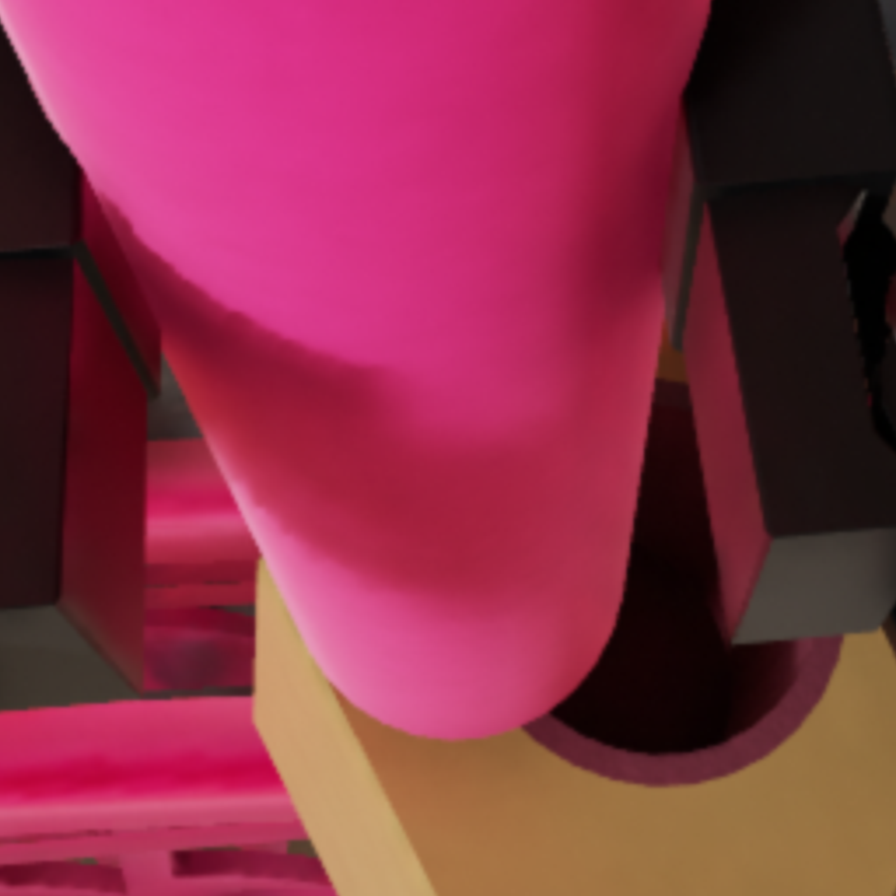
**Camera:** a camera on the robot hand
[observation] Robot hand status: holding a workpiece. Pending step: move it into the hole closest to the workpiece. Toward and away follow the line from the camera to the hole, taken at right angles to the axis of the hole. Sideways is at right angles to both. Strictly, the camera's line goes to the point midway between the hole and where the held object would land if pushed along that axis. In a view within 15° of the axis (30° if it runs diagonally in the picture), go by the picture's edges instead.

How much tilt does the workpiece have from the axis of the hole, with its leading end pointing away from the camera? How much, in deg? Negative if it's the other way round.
5.5
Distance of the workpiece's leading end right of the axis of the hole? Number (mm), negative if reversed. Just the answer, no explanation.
-13.7
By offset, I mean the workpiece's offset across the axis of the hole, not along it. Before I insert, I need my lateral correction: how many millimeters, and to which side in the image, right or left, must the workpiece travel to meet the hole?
13.7 mm, right
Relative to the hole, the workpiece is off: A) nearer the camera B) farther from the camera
A
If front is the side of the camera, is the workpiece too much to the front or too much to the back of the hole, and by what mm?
Too much to the front, 6.7 mm.
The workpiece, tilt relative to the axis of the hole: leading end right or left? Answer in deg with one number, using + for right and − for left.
5.0
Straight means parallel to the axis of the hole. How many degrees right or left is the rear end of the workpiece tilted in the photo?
5.0° left.
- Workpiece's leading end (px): (456,560)
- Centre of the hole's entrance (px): (649,570)
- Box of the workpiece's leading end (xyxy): [289, 395, 623, 739]
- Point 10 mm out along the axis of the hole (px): (671,533)
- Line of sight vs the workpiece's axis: 12.7 degrees
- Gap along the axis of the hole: 1.8 mm
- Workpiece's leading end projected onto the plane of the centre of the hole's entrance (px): (454,567)
